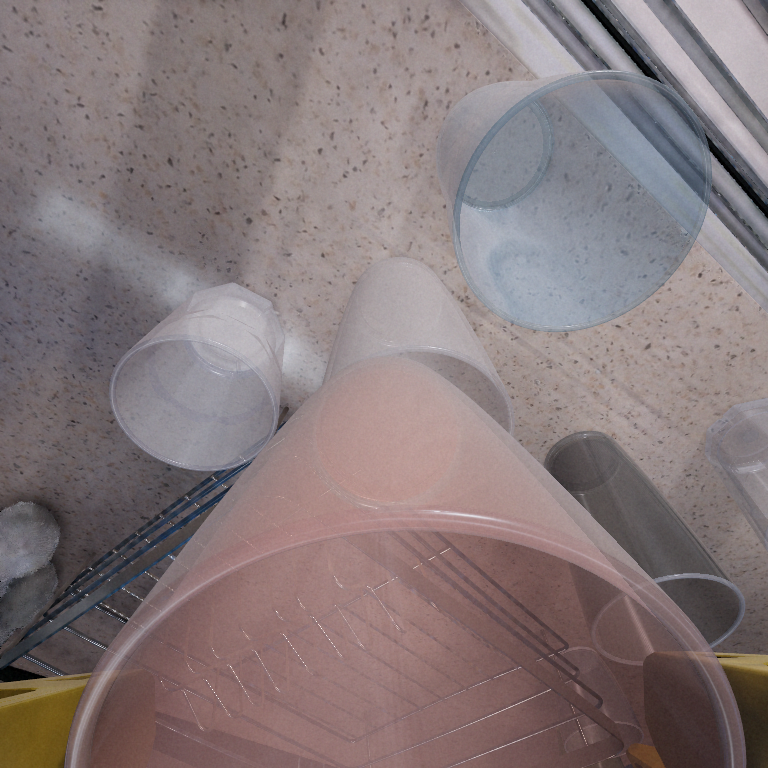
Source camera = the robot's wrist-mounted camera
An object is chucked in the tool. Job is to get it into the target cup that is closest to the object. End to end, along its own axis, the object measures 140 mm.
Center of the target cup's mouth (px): (414, 436)
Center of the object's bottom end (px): (386, 430)
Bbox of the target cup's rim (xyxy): [318, 352, 508, 504]
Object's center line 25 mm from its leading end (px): (387, 455)
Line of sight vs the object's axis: 20°
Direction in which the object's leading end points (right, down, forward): [-0.02, -0.25, 0.97]
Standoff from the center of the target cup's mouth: 12.0 mm
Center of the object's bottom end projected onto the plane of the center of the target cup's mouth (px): (385, 412)
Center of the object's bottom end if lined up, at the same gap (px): (416, 454)

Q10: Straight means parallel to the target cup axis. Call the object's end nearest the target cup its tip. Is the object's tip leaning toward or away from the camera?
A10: It's leaning away from the camera.

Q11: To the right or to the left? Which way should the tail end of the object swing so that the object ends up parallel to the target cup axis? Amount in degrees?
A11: 1° left

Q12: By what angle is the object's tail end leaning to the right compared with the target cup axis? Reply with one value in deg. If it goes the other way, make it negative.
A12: 1

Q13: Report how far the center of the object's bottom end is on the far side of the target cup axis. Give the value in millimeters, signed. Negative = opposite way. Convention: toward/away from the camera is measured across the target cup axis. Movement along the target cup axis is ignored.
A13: -13.2

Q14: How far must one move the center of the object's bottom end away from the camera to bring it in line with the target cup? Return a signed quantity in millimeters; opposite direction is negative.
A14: 13.2
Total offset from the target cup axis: 17.0 mm
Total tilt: 17°
